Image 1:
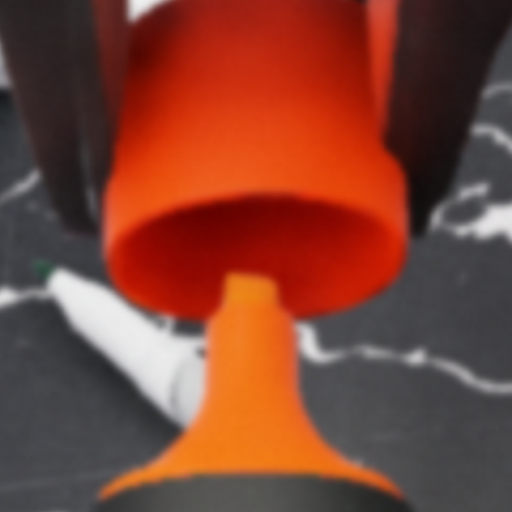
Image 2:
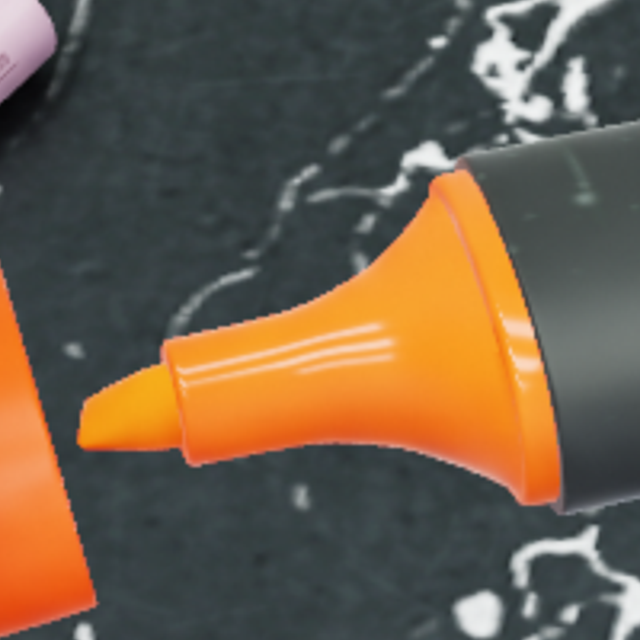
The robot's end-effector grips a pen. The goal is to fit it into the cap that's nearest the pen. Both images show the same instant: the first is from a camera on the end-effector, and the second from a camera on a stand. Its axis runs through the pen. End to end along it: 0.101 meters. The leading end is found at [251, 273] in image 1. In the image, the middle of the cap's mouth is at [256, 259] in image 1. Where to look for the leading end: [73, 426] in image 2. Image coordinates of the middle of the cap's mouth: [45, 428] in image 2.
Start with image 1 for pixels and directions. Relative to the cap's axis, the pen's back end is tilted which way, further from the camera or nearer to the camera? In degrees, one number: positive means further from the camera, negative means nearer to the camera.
4
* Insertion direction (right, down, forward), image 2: [-0.96, 0.27, -0.08]
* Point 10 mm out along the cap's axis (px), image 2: [204, 384]
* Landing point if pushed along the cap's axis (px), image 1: [251, 260]
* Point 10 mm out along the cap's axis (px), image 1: [257, 342]
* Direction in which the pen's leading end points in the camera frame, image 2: [-0.97, 0.21, -0.12]
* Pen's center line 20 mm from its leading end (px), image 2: [393, 358]
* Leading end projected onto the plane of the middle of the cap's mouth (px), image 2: [47, 433]
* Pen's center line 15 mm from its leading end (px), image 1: [250, 409]
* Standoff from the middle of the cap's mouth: 1.6 mm
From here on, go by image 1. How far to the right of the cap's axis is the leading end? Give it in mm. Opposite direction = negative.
-0.5
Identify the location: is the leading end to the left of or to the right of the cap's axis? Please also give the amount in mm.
Left, 0.5 mm
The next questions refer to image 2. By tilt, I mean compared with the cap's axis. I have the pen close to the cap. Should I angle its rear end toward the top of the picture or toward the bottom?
Top
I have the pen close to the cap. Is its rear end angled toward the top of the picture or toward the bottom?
Bottom
